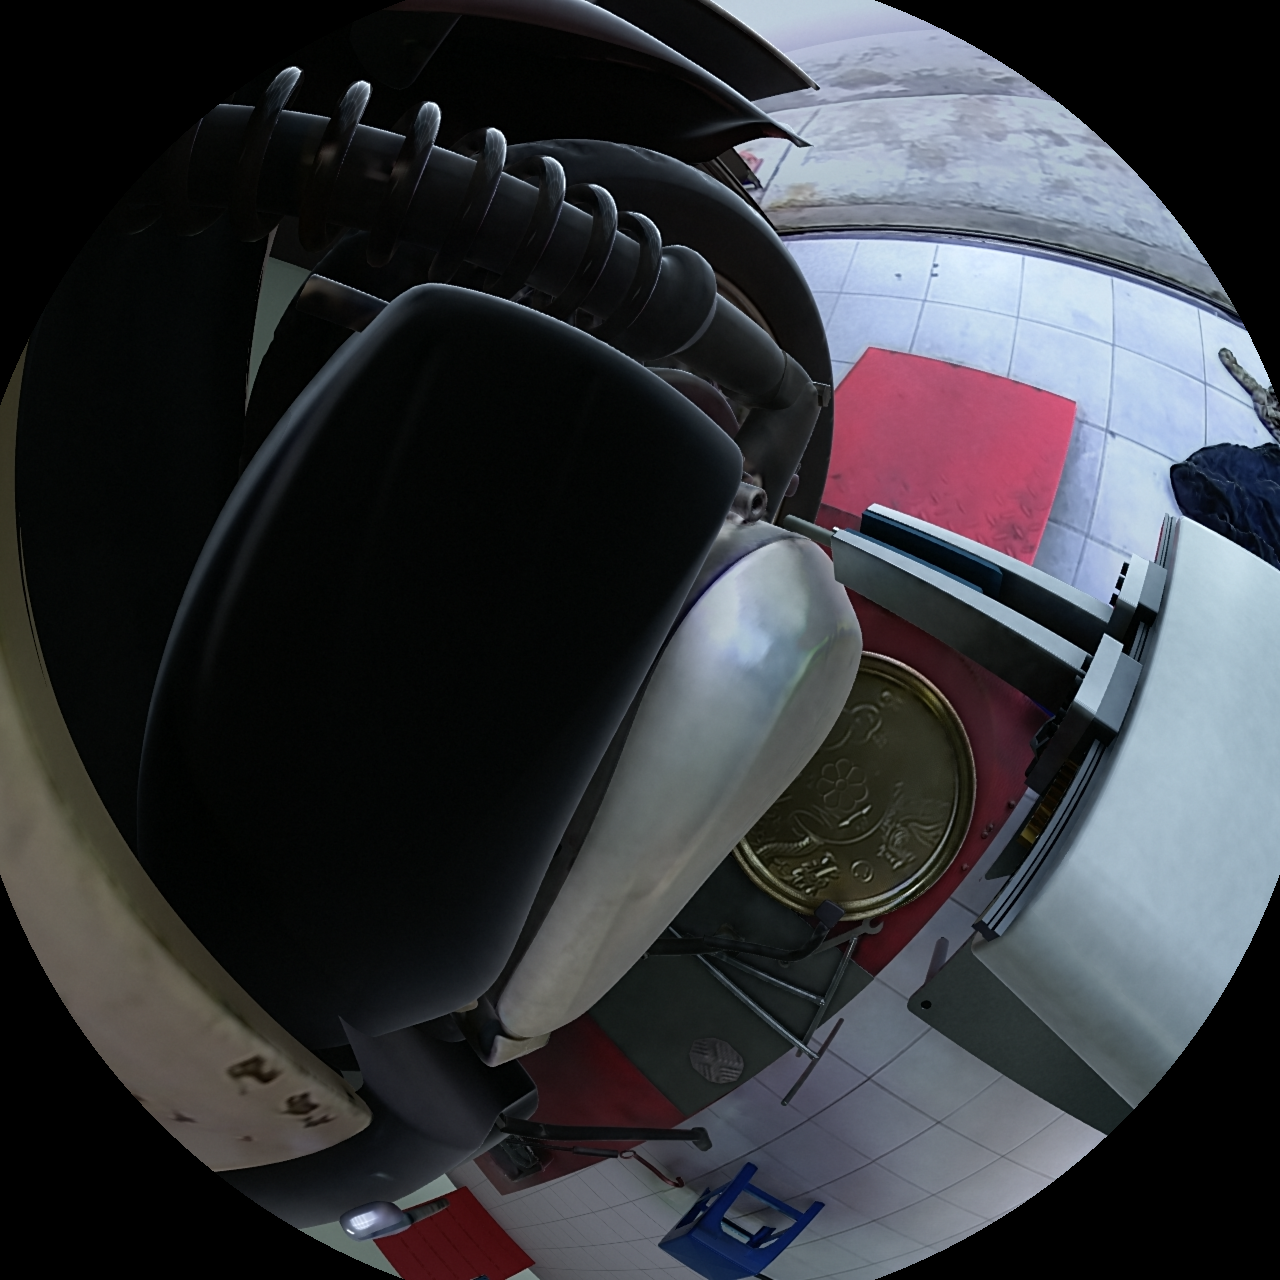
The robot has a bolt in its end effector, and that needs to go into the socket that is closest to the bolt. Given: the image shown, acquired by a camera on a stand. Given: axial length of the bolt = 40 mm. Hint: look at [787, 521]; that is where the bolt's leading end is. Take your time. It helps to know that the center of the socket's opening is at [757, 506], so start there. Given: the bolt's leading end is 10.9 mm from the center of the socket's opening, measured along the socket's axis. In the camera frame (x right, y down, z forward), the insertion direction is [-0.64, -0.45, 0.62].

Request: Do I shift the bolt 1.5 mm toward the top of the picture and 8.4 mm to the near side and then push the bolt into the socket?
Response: Not yet. Swing the bolt's rear end 11 degrees to the far side, pivoting on its leading end. Then make that move, and push it straight in.

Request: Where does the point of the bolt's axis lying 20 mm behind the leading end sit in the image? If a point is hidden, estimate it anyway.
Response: [823, 536]

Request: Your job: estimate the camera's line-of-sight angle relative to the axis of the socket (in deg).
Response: 57 degrees

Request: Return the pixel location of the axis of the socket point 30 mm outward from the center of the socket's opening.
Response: [819, 530]

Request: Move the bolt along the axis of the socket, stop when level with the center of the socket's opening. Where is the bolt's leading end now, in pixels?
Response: [766, 513]

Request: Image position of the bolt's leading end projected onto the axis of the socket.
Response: [778, 514]
